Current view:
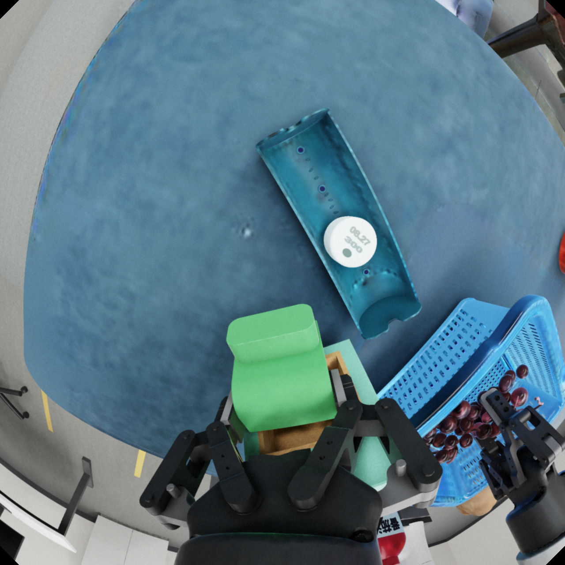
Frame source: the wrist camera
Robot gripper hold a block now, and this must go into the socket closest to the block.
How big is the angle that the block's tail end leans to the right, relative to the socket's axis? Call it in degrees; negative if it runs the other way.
2
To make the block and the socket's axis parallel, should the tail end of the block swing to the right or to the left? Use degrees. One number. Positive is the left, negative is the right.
2
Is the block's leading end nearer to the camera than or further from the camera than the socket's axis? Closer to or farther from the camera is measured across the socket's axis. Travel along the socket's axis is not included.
Further
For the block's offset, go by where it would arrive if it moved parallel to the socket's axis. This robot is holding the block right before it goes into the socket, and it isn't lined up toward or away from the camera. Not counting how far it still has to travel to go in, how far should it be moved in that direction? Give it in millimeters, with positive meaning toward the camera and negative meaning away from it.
+14 mm
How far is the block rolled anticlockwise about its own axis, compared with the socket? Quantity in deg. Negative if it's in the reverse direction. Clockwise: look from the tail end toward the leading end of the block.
-6
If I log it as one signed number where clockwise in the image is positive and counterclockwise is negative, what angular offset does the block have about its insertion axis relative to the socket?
6°
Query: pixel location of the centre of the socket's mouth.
(304, 401)
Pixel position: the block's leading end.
(290, 390)
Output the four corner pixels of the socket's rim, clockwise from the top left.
(257, 379), (336, 355), (364, 425), (265, 454)
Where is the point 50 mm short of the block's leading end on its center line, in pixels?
(271, 346)
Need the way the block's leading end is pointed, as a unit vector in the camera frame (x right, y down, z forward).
[0.25, 0.82, 0.51]
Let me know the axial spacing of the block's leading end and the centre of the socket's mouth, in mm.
1 mm
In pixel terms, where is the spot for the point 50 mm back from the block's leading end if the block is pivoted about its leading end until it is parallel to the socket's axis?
(269, 347)
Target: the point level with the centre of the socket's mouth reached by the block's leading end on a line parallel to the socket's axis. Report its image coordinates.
(290, 391)
